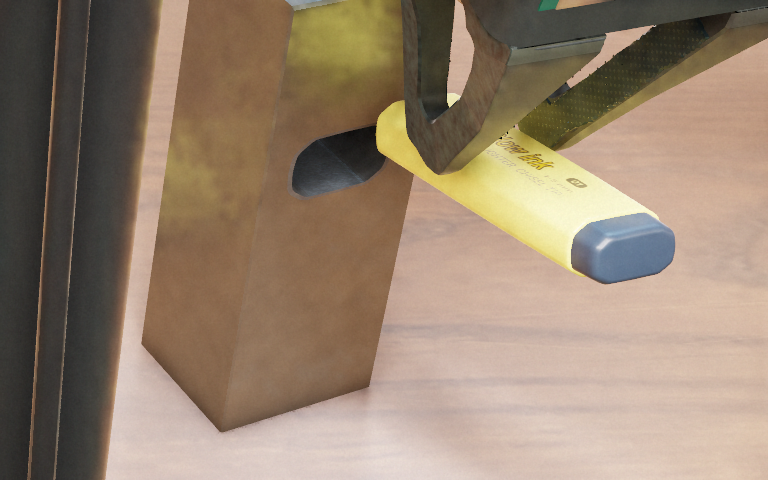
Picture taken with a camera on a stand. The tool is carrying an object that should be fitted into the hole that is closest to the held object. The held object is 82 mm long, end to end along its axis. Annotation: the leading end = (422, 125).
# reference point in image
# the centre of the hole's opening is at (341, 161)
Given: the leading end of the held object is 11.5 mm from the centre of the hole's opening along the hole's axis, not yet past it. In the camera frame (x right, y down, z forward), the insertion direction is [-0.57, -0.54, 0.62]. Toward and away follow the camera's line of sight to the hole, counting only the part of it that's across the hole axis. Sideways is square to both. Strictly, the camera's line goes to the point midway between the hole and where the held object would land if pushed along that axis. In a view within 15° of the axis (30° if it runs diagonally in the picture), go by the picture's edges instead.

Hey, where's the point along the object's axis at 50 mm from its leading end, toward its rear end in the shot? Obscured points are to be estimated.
(545, 200)
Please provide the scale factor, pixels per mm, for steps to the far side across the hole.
2.9
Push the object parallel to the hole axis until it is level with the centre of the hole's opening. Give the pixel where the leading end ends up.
(393, 99)
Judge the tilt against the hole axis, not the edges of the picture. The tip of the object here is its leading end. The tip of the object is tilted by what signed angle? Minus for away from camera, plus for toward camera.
-15.2°
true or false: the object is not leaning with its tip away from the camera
false
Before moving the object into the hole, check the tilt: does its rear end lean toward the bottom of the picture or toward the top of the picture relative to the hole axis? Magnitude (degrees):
Up, 5.3°
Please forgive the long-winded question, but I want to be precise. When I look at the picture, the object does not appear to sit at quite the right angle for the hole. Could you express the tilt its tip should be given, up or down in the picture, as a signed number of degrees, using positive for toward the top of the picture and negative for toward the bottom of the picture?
+5.3°
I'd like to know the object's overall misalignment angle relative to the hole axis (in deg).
16.1°
